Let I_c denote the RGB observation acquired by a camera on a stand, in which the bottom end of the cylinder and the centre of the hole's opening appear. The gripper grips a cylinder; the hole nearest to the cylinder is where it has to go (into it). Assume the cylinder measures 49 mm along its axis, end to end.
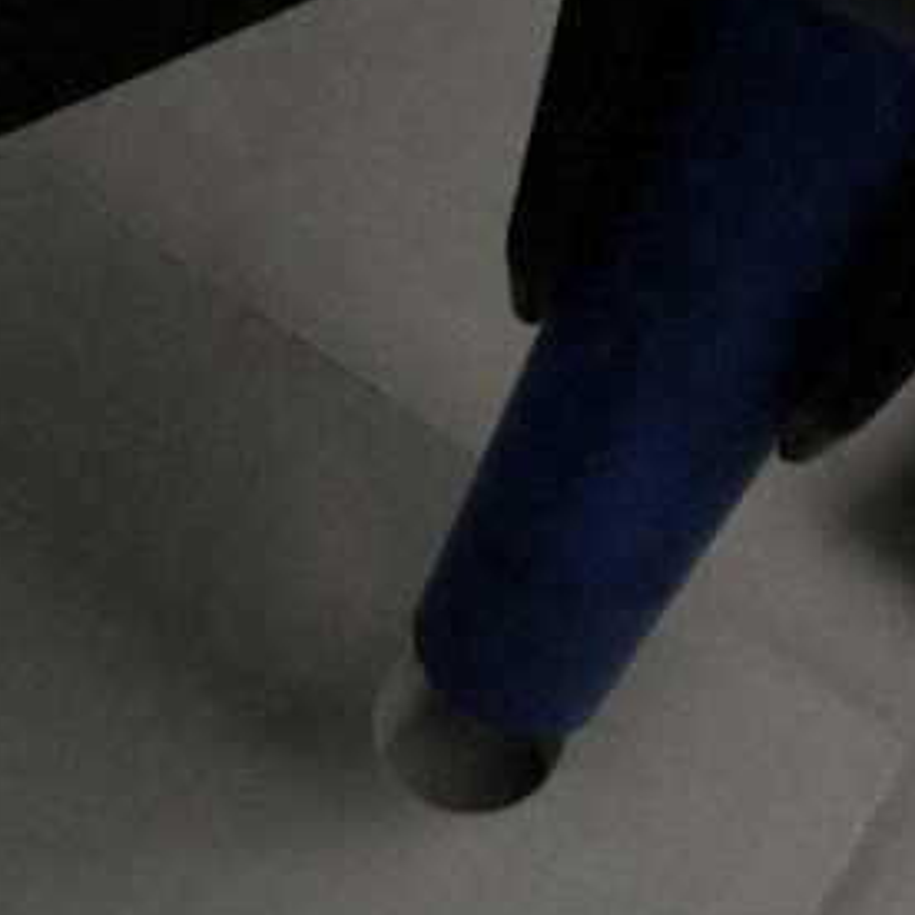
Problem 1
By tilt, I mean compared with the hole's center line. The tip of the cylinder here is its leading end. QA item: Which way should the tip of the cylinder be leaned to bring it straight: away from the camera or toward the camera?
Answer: The tip should be leaned 13° away from the camera.
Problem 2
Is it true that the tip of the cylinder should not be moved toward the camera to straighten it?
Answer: Yes
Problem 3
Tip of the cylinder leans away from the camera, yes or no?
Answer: No
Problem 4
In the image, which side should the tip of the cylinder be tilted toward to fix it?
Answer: Right
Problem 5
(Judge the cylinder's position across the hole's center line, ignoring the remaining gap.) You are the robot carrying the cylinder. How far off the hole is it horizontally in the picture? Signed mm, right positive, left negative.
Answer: +2.1 mm
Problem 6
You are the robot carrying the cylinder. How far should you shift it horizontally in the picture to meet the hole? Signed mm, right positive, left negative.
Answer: -2.1 mm
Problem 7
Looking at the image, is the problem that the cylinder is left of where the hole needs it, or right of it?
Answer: It's right of it.
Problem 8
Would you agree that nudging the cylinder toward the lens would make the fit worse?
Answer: Yes
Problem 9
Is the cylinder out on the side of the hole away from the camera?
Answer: No
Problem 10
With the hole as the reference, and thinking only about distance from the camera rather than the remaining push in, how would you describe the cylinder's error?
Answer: Closer to the camera than the target
